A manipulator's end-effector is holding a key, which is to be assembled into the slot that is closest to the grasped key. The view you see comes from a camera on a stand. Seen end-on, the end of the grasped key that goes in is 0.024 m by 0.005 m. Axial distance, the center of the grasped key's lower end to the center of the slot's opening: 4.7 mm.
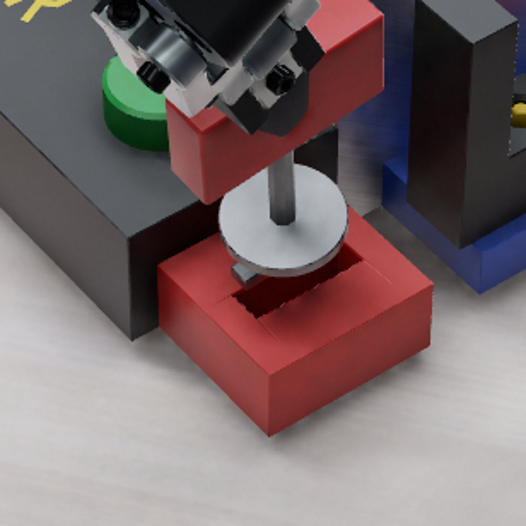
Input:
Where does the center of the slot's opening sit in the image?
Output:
(298, 276)
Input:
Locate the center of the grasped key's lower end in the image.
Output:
(285, 257)
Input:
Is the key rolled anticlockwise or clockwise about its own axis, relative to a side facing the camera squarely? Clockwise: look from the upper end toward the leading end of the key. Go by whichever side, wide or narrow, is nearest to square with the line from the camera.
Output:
Anticlockwise
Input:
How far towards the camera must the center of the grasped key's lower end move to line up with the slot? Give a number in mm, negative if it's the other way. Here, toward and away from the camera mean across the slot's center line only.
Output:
1.0
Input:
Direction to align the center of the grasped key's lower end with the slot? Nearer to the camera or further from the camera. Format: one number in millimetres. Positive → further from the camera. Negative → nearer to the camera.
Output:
-1.0
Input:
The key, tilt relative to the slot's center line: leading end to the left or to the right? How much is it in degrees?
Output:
1.9 deg right
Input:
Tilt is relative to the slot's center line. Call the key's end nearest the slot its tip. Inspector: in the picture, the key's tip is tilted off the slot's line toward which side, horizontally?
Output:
Right
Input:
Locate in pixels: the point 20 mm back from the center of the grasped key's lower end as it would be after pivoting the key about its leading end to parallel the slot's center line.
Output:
(285, 187)
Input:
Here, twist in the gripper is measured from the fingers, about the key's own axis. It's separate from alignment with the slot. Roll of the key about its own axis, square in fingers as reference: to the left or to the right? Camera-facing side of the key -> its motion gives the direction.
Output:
Left
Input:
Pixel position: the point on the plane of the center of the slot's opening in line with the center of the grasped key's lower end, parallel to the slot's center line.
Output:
(285, 273)
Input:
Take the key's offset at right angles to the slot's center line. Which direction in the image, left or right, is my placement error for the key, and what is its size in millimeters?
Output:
Left, 2.7 mm
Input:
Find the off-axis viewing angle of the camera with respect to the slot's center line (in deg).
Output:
43.4
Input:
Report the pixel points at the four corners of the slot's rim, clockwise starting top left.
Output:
(233, 294), (338, 237), (362, 259), (256, 317)
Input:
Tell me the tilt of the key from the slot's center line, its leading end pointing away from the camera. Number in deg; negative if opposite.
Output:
10.0
